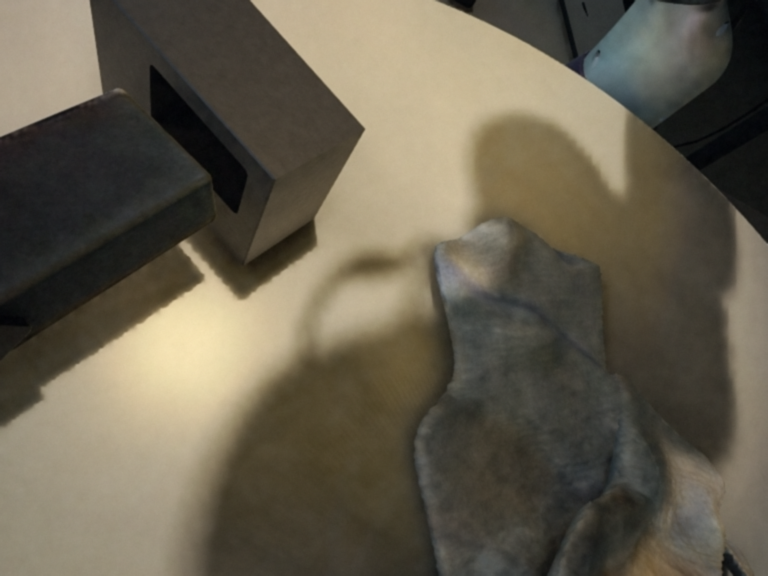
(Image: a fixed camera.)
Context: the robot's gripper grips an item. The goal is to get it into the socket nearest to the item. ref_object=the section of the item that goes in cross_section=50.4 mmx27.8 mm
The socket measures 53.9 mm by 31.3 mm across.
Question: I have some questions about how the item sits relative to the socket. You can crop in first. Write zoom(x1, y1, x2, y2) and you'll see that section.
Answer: zoom(0, 0, 450, 450)
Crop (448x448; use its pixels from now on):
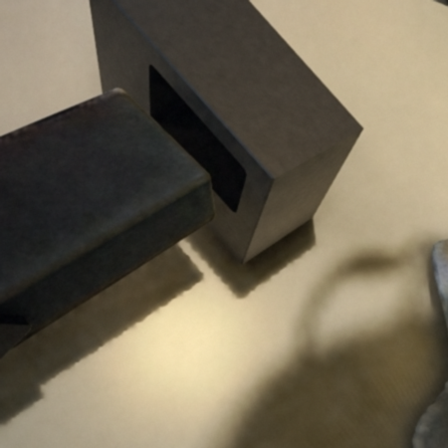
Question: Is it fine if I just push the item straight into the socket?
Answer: Not yet. Swing the item's rear end 3° up in the image and 4° towards the camera, pivoting on its leading end. Turn it 9° clockwise, as seen from its rear end. Then slide it straight in.
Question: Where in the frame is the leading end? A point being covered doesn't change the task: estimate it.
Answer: (172, 153)
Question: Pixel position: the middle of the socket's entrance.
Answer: (195, 143)
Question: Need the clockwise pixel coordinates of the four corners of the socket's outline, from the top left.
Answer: (148, 61), (247, 171), (235, 214), (150, 119)
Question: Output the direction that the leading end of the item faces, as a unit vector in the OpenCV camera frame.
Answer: [0.65, -0.60, 0.47]
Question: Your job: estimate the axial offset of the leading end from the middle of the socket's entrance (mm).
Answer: 10.4
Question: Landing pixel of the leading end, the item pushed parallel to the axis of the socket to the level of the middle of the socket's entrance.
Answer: (195, 143)
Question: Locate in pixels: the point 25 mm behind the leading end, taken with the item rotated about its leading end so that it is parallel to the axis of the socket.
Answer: (109, 182)
